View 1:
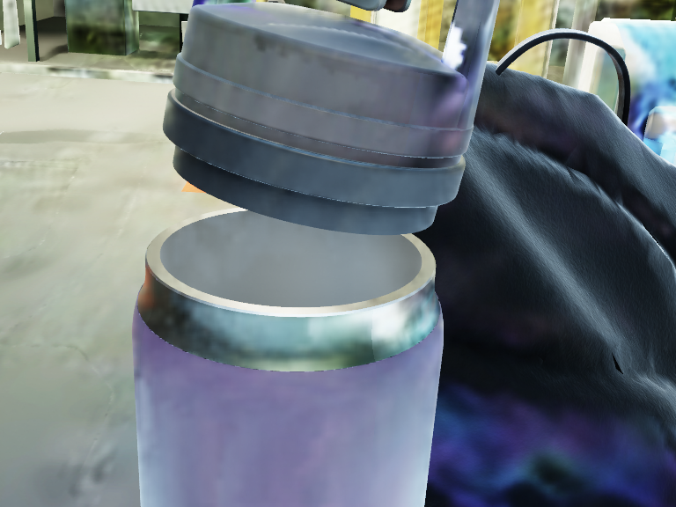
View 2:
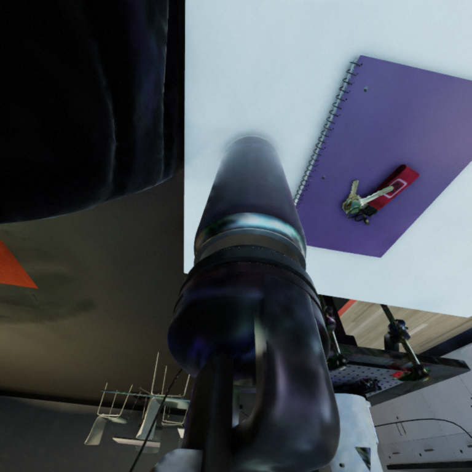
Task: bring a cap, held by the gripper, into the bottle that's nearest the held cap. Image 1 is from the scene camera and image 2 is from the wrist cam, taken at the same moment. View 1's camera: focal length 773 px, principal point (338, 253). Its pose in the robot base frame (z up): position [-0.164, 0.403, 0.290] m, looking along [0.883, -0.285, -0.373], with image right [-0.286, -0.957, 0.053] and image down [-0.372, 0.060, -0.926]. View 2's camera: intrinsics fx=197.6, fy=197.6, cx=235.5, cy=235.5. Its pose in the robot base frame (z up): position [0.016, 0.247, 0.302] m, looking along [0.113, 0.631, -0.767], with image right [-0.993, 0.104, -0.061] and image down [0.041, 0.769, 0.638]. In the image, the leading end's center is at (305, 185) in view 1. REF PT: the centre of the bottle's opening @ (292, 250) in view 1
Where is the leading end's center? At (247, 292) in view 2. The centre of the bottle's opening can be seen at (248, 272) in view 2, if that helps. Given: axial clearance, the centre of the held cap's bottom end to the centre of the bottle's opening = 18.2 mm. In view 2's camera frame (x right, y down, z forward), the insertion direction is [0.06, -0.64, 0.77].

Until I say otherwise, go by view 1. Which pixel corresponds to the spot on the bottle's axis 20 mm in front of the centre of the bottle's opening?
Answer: (295, 179)
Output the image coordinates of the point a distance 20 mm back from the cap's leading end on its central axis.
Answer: (322, 111)
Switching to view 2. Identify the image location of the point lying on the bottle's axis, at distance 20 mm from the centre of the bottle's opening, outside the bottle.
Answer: (248, 297)
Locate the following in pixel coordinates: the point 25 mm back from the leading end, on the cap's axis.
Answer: (246, 328)
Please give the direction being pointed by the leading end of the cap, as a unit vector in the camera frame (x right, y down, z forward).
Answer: [0.07, -0.49, 0.87]
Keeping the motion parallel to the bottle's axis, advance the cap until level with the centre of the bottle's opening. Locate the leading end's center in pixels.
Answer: (248, 269)
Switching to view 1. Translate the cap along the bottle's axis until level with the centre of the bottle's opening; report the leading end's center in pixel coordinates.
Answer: (303, 249)
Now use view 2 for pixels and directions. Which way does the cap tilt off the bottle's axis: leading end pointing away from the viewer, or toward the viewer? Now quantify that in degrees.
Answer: 10 deg away
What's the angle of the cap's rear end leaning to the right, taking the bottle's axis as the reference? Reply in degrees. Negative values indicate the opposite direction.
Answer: 0
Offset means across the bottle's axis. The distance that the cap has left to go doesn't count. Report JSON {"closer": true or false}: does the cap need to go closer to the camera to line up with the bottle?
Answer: {"closer": false}
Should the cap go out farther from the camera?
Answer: Yes
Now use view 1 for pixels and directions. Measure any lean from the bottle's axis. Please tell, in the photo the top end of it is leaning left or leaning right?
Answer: right
